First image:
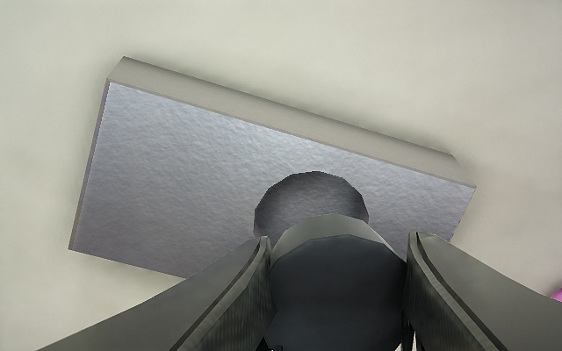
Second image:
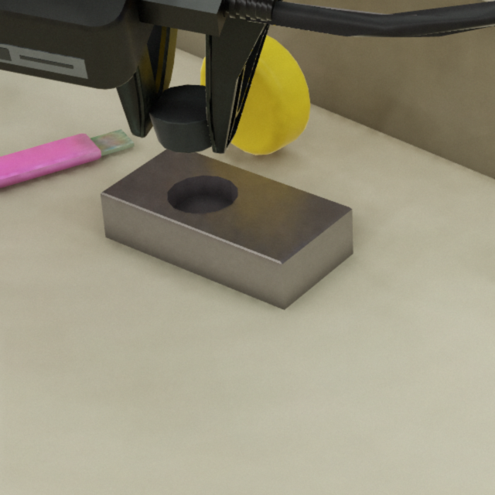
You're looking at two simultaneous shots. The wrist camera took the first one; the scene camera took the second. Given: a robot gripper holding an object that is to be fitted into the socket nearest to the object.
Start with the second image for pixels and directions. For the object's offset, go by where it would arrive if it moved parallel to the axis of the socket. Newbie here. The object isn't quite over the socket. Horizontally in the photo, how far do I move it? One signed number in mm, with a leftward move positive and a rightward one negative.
-2.5 mm
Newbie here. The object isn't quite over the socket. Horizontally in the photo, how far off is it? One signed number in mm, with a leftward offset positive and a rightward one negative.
+2.5 mm
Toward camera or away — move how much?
4.1 mm away from the camera.
